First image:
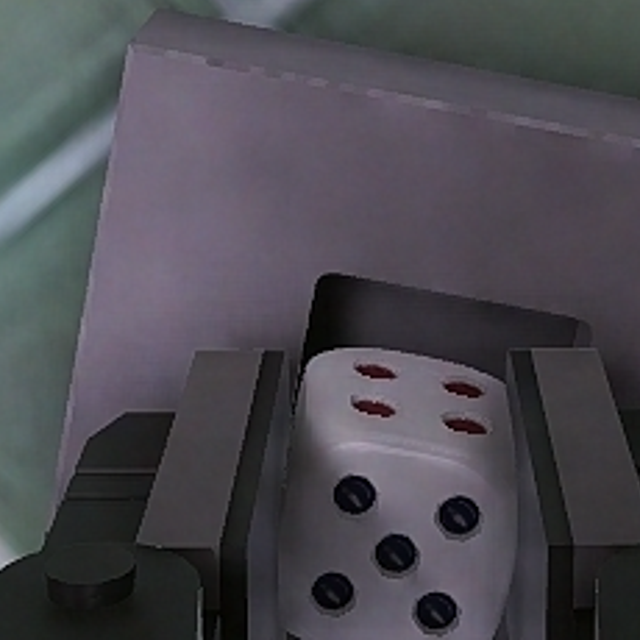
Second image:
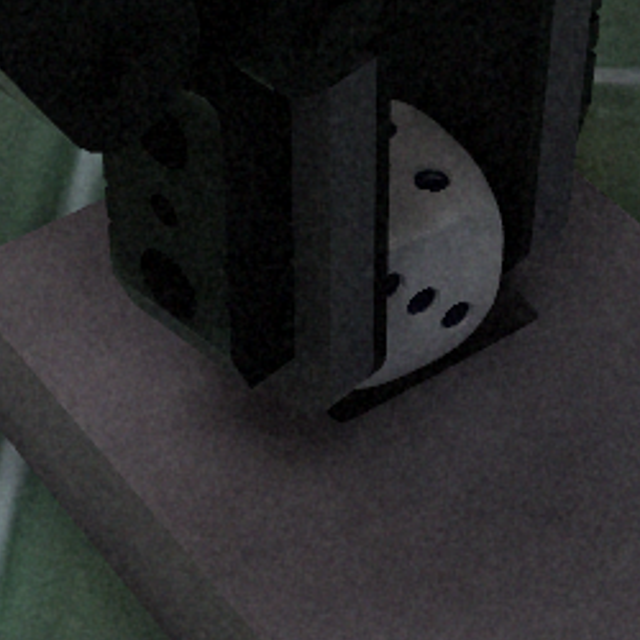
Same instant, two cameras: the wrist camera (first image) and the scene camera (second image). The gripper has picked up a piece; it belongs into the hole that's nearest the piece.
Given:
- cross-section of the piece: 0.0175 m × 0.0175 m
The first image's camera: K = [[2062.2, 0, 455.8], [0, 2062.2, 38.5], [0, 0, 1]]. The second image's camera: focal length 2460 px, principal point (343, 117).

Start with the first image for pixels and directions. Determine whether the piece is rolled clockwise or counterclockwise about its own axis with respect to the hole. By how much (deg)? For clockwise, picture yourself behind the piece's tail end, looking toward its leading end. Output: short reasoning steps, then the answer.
Across its leading end, its midline runs from (289, 431) to (504, 472)
Matched to the hole, that would run from (288, 433) to (504, 470)
So it's rolled about 1° clockwise
=> 1° clockwise
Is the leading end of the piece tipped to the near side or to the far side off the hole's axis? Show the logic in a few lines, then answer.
Leading end at (397, 452)
10 mm back along its center line: (396, 508)
If it were straight, that would be at (393, 502)
The difference has a component of 6.0 px to the far side
At about 12.62 px/mm, that's 6.0 / 12.62 = 0.5 mm
Its tail end leans asin(0.5 / 10) = 3° that way, so its leading end points to the near side
=> Near side
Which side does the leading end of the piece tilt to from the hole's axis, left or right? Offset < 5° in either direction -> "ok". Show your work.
Leading end at (397, 452)
10 mm back along its center line: (396, 508)
If it were straight, that would be at (393, 502)
The difference has a component of 2.8 px right
At about 13.39 px/mm, that's 2.8 / 13.39 = 0.2 mm
Its tail end leans asin(0.2 / 10) = 1° that way, so its leading end points left
=> ok
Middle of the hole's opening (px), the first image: (430, 427)
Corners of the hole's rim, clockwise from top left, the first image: (317, 269), (596, 321), (539, 581), (267, 532)
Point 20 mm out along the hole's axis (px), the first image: (427, 531)
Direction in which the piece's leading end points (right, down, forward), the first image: [-0.02, -0.23, 0.97]
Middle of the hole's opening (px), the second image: (369, 297)
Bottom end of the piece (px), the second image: (361, 312)
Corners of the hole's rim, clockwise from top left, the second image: (197, 279), (396, 181), (544, 316), (339, 427)
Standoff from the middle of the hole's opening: 1.2 mm
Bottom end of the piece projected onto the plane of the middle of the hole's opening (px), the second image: (361, 321)
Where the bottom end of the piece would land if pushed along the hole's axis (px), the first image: (397, 446)
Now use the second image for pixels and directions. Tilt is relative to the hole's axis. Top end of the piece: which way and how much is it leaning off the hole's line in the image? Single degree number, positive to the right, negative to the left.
3°
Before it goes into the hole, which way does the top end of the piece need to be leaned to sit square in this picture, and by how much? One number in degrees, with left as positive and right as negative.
3°
